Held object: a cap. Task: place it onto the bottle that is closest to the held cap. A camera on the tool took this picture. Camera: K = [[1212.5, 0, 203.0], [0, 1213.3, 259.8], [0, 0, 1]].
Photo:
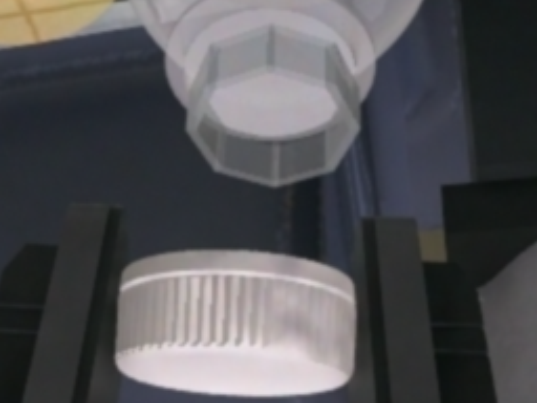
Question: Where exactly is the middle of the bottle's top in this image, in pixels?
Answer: (273, 128)
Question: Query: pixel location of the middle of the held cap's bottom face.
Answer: (237, 281)
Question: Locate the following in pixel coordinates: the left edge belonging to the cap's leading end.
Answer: (121, 276)
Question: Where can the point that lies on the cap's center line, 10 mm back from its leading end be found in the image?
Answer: (233, 360)
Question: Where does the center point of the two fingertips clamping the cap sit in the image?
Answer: (237, 297)
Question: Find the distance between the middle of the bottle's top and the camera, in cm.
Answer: 17.2 cm
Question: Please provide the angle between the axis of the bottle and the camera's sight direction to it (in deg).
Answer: 45.6 deg
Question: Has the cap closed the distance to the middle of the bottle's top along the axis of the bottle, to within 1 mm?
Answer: no
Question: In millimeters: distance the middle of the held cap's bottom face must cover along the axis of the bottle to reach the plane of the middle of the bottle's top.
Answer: 29 mm
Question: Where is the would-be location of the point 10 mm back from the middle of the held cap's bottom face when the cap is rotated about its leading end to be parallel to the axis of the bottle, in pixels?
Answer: (233, 348)
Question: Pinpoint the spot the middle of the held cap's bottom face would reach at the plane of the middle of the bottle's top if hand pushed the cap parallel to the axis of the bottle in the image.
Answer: (247, 118)
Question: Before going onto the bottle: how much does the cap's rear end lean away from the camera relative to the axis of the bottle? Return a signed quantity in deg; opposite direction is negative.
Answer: +22.4
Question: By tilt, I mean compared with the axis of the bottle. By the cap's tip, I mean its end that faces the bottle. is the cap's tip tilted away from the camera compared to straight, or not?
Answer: no
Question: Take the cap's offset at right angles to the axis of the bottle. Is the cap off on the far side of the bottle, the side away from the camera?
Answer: No
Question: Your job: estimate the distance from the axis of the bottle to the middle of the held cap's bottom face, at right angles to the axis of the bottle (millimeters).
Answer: 4 mm
